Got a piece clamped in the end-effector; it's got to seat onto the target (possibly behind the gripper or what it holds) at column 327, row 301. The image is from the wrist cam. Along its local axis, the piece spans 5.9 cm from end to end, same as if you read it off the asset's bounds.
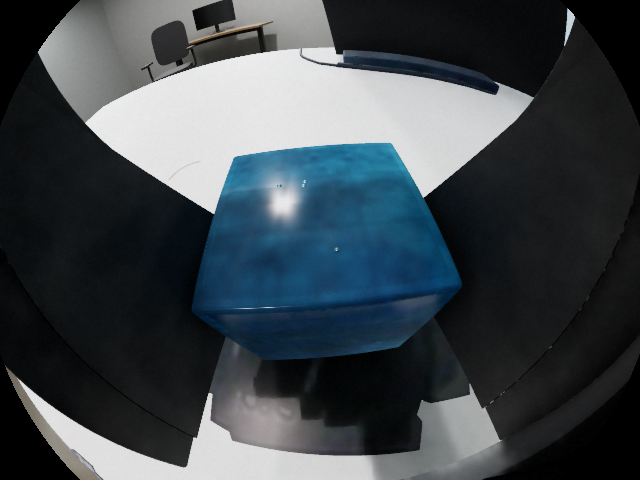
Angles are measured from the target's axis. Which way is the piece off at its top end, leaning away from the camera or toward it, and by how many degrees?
Away from the camera, 5°
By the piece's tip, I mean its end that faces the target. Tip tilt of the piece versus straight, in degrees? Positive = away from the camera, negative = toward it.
-5°
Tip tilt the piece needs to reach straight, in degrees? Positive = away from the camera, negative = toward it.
+5°
